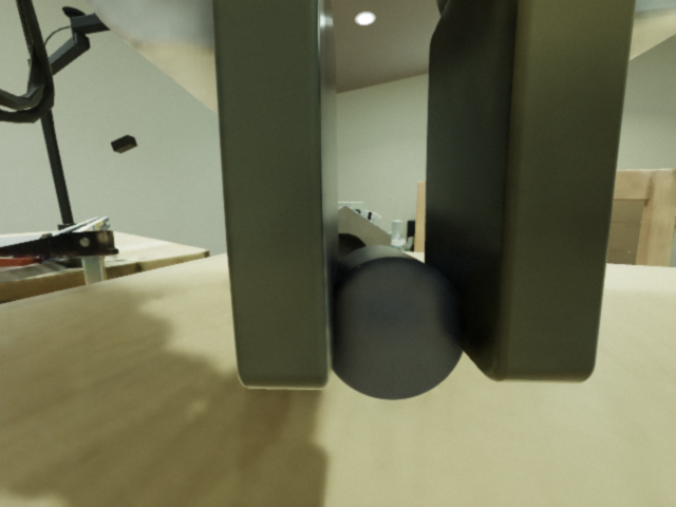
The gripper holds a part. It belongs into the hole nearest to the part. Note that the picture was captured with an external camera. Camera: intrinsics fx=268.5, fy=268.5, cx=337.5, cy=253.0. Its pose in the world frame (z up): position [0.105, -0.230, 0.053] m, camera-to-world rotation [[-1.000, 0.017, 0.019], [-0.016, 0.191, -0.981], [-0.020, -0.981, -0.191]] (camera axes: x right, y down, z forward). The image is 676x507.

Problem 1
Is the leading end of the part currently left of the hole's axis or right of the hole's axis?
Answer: right
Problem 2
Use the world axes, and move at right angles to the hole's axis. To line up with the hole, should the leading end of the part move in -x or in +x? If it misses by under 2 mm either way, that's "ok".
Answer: +x
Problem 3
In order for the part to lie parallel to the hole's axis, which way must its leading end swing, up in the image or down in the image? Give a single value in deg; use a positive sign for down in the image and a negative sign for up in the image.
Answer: -5
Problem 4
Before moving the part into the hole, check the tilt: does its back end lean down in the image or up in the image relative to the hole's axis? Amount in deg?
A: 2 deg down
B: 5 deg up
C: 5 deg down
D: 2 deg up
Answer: B
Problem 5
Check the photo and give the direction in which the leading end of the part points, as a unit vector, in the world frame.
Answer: [-0.01, -1.00, -0.09]
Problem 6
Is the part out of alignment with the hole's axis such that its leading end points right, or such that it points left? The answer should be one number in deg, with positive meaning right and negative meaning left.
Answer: 1
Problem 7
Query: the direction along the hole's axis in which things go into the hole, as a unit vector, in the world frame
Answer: [0.00, -1.00, 0.00]
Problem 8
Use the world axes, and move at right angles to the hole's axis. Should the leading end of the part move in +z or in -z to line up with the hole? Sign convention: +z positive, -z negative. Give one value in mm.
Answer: -3.4
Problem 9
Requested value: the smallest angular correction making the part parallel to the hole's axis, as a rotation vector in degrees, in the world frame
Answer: [-5, 0, 1]
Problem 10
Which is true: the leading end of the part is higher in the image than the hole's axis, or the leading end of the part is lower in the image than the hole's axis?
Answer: higher
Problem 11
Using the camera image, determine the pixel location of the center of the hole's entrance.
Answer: (343, 259)
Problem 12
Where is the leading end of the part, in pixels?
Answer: (376, 295)
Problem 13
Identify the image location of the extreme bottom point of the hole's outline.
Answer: (343, 285)
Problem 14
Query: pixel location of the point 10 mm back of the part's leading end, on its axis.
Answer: (386, 317)
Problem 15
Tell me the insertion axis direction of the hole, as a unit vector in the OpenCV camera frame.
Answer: [0.02, -0.19, 0.98]
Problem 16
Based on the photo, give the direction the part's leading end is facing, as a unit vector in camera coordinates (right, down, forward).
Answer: [0.03, -0.10, 0.99]
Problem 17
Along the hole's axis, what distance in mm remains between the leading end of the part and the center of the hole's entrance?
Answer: Hard to tell from nearly end-on: roughly 36 to 47 mm. A side view would settle it.
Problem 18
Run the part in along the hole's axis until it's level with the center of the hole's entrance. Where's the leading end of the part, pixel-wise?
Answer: (359, 248)
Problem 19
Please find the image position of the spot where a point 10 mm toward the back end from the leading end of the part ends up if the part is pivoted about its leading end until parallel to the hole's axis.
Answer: (387, 324)
